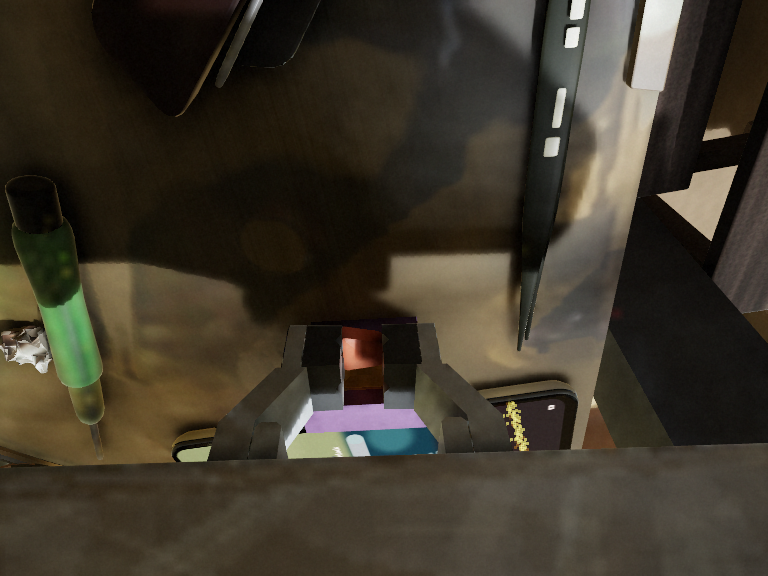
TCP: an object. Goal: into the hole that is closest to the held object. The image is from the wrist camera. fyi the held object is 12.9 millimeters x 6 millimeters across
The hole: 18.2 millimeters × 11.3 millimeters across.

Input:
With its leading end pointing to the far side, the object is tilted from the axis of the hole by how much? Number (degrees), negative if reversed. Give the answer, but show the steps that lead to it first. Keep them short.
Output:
If it were straight, the object would be seen about 40° from end-on
It's seen about 41° from end-on
Its tail end leans 41 - 40 = 1° to the far side, so its leading end points to the near side
Final answer: -1
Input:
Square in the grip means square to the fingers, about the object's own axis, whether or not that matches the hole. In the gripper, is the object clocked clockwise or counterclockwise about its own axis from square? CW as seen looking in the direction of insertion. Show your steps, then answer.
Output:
Across its leading end, its midline runs from (342, 365) to (384, 359)
Square in the fingers, that would run from (342, 363) to (384, 360)
So it's rolled about 6° counterclockwise
Final answer: counterclockwise
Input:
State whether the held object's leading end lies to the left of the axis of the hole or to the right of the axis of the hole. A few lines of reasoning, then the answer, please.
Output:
Leading end at (363, 362), hole at (370, 371)
Gap along the axis ≈ 2.3 mm
Pushed straight in, it lands at (364, 367)
Its miss has a component of 5.9 px left
Scale that way ≈ 3.35 px/mm
Offset = 5.9 / 3.35 = 1.8 mm
Final answer: left
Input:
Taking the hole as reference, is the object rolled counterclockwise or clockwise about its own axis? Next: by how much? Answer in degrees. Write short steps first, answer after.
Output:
Across its leading end, its midline runs from (342, 365) to (384, 359)
Matched to the hole, that would run from (342, 363) to (384, 361)
So it's rolled about 7° counterclockwise
Final answer: 7° counterclockwise
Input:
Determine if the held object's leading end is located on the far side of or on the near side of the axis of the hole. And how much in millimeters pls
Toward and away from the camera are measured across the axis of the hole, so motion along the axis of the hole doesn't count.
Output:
1.9 mm to the far side
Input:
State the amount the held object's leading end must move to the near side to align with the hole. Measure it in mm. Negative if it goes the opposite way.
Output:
1.9
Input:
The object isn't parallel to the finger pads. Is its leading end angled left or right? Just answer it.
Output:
right
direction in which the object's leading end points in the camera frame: [0.06, 0.75, 0.65]
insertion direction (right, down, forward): [0.05, 0.75, 0.66]
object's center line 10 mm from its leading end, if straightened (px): (360, 339)
